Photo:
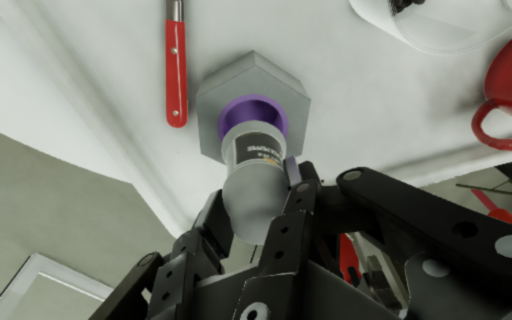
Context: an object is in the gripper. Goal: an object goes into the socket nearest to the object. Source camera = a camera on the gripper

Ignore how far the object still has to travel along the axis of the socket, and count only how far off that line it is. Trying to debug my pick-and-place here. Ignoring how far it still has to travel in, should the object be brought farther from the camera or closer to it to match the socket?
Closer
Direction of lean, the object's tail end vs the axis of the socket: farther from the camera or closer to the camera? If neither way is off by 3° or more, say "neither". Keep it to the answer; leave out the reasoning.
neither
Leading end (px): (253, 149)
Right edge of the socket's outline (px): (283, 126)
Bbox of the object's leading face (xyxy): [221, 119, 285, 174]
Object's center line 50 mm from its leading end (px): (258, 198)
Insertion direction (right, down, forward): [-0.05, -0.57, 0.82]
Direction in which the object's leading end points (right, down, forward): [-0.05, -0.56, 0.82]
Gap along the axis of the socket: 24 mm
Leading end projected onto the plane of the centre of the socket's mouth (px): (252, 132)
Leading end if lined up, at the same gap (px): (254, 145)
